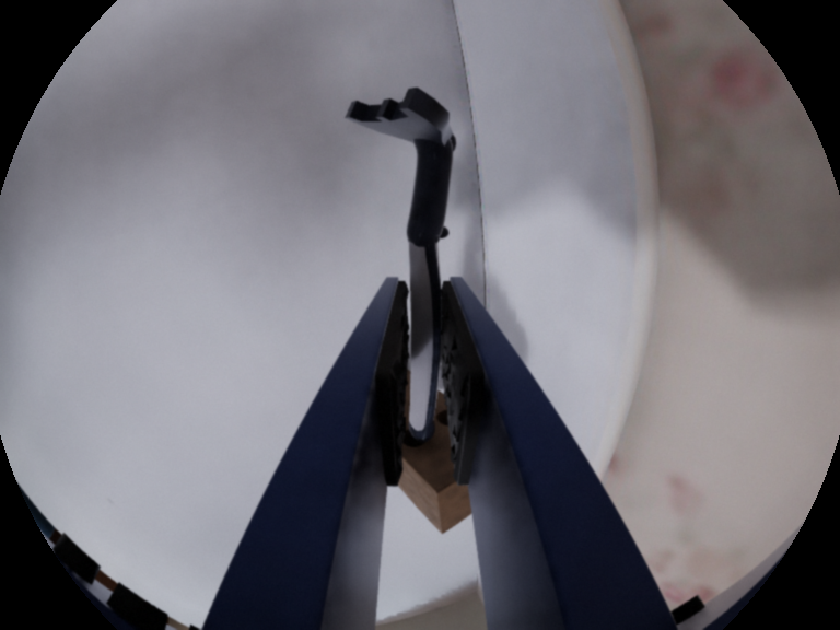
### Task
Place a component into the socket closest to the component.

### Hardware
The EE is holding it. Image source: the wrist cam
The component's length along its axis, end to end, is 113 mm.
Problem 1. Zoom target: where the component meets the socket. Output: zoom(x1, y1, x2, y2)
zoom(370, 350, 510, 490)
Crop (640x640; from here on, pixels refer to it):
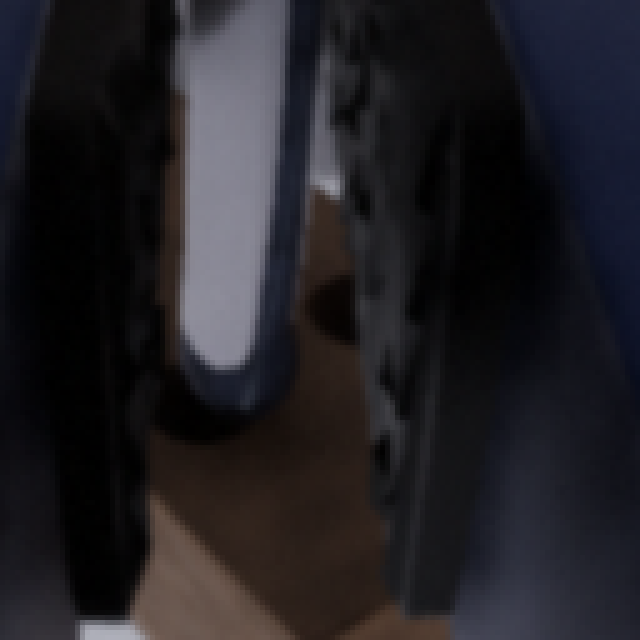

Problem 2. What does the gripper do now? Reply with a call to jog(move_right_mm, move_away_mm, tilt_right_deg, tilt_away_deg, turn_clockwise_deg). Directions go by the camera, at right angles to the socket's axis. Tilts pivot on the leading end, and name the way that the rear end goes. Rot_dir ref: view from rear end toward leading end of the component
jog(-3.5, 0.8, -5, 15, 0)
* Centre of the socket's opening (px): (200, 399)
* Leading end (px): (238, 386)
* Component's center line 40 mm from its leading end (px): (244, 66)
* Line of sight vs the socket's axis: 47°
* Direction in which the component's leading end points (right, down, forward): [-0.01, 0.82, 0.57]
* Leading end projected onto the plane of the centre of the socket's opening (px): (240, 400)
